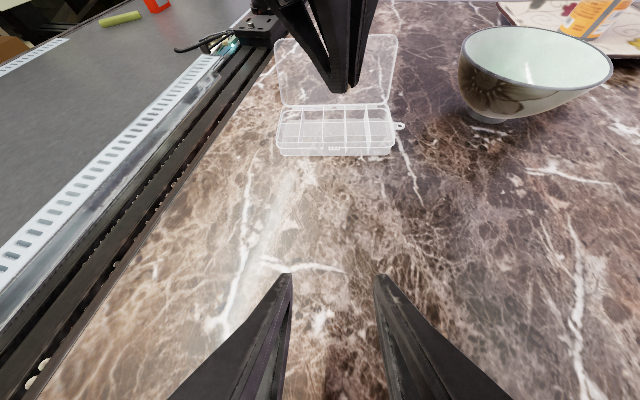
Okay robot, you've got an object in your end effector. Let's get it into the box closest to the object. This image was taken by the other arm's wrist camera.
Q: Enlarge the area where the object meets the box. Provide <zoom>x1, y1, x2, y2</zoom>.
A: <zoom>280, 50, 380, 150</zoom>
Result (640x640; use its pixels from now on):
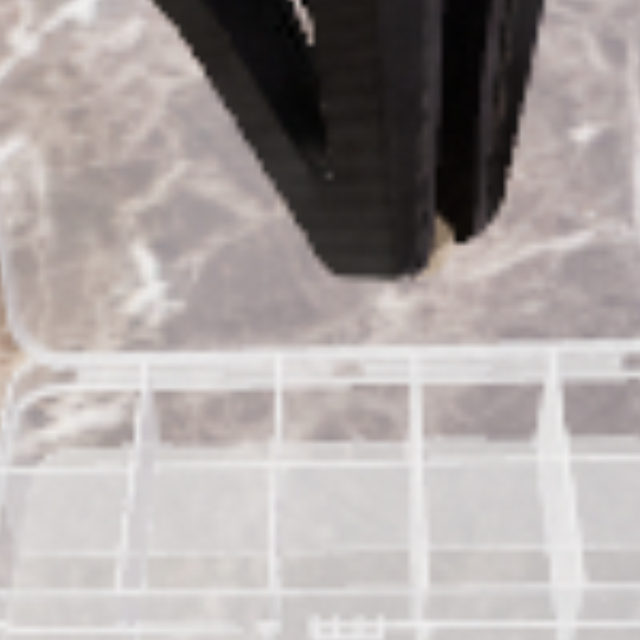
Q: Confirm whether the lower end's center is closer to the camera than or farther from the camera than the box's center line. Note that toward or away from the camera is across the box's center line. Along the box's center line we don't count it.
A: Closer
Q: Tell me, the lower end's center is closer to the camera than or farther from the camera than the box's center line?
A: Closer
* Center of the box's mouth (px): (347, 524)
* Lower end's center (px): (404, 263)
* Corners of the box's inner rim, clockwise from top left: (277, 465), (417, 462), (423, 588), (273, 590)
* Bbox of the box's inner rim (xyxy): [273, 462, 423, 590]
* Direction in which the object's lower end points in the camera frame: [0.05, 0.49, 0.87]
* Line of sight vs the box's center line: 49°
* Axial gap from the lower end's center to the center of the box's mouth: 48.4 mm
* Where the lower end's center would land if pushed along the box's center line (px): (388, 553)
